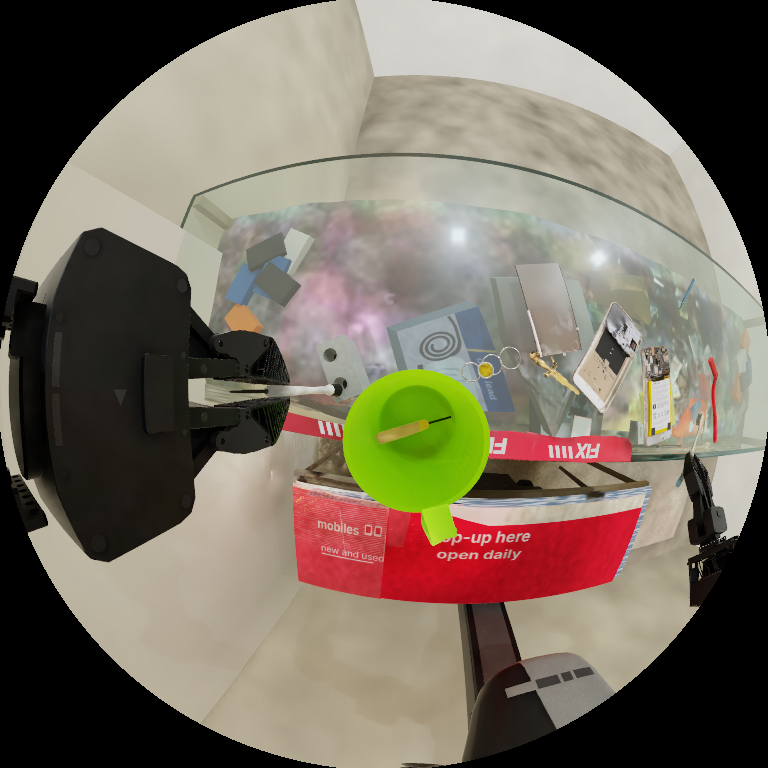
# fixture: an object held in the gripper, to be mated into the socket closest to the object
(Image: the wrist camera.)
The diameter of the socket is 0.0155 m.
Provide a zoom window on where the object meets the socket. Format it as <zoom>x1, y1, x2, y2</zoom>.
<zoom>290, 340, 390, 440</zoom>
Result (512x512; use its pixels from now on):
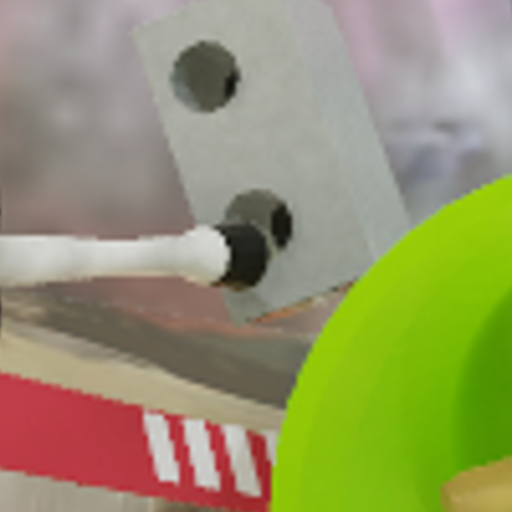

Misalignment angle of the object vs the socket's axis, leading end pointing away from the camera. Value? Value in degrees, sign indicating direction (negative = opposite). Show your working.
Leading end at (241, 255)
50 mm back along its center line: (80, 258)
If it were straight, that would be at (147, 260)
The difference has a component of 71.0 px further from the camera
At about 5.47 px/mm, that's 71.0 / 5.47 = 13.0 mm
Its rear end leans asin(13.0 / 50) = 15° that way, so its leading end points nearer to the camera
Final answer: -15

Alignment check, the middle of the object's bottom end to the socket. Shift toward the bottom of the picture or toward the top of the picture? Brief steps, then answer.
Leading end at (241, 255), socket at (256, 226)
Gap along the axis ≈ 17.3 mm
Pushed straight in, it lands at (267, 253)
Its miss has a component of 27.7 px toward the bottom of the picture
Scale that way ≈ 4.74 px/mm
Offset = 27.7 / 4.74 = 5.8 mm
Final answer: up

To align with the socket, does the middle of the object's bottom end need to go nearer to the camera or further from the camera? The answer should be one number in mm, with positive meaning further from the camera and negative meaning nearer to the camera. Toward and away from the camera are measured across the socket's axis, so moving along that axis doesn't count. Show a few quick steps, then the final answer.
Leading end at (241, 255), socket at (256, 226)
Gap along the axis ≈ 17.3 mm
Pushed straight in, it lands at (267, 253)
Its miss has a component of 9.7 px nearer to the camera
Scale that way ≈ 4.51 px/mm
Offset = 9.7 / 4.51 = 2.2 mm
Final answer: 2.2
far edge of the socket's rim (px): (221, 227)
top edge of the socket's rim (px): (256, 188)
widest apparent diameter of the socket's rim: 75 px
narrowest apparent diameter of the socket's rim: 70 px
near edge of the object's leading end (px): (272, 254)
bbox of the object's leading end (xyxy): [212, 219, 272, 291]
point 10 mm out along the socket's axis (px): (242, 226)
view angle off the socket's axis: 17°
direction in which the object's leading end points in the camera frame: [0.39, 0.01, 0.92]
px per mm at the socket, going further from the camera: 4.5
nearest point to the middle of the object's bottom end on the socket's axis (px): (230, 225)
